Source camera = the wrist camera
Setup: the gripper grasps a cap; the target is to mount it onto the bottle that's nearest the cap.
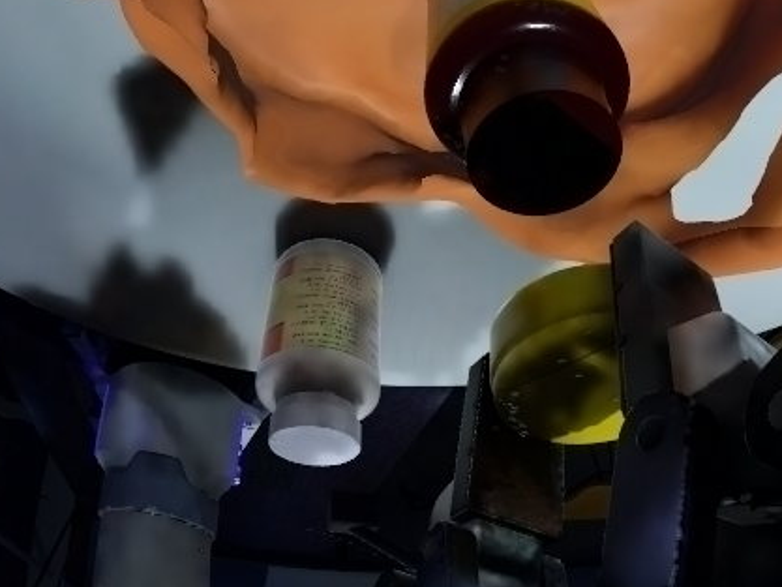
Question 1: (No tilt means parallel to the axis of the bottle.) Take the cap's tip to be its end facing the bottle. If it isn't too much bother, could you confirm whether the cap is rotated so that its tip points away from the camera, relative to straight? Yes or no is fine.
Yes
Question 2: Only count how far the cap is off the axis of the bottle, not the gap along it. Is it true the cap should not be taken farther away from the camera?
Yes
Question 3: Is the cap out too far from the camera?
Yes
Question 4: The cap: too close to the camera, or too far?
Too far
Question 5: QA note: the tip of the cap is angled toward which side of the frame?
Right
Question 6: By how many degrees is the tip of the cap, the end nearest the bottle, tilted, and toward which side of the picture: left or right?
2° to the right
